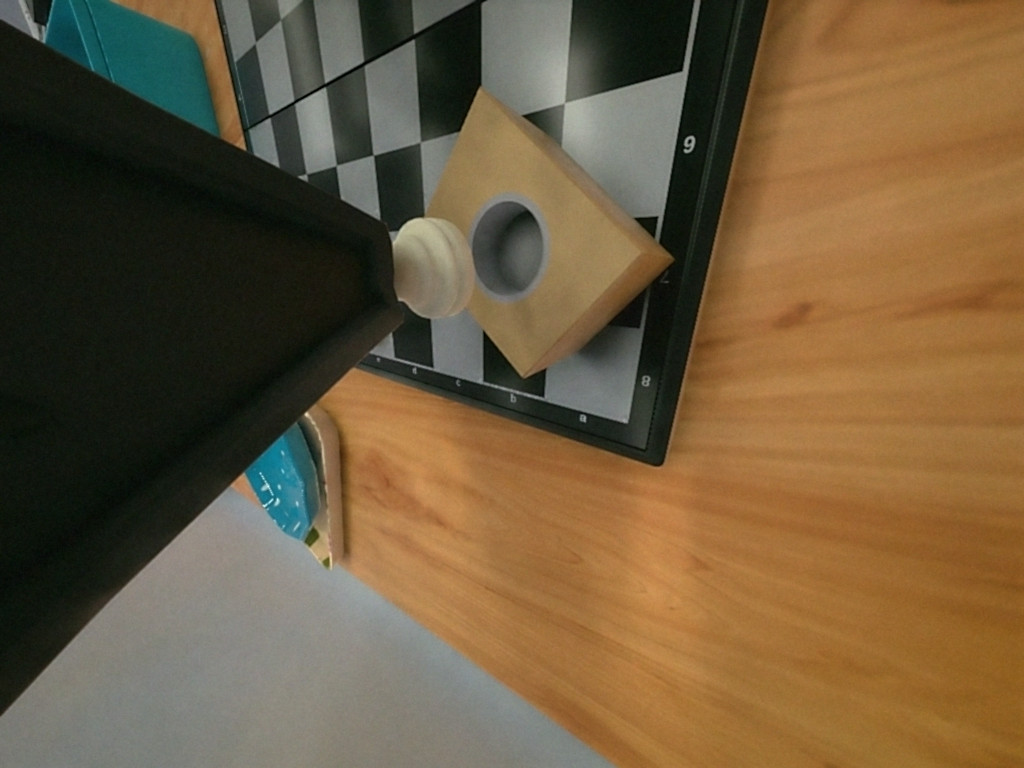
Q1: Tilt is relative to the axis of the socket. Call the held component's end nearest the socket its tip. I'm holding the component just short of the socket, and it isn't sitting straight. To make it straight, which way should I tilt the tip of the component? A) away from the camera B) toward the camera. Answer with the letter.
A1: A

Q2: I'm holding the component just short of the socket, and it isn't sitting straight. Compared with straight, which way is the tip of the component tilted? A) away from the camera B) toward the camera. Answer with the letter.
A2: B

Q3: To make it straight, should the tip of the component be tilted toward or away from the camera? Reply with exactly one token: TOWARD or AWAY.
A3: AWAY

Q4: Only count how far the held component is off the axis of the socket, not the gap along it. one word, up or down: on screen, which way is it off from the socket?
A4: down

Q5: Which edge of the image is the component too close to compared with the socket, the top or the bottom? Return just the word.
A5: bottom

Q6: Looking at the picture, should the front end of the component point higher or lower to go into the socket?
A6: lower

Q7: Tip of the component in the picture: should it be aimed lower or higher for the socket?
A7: lower

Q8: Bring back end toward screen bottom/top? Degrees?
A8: Toward screen top, 3°
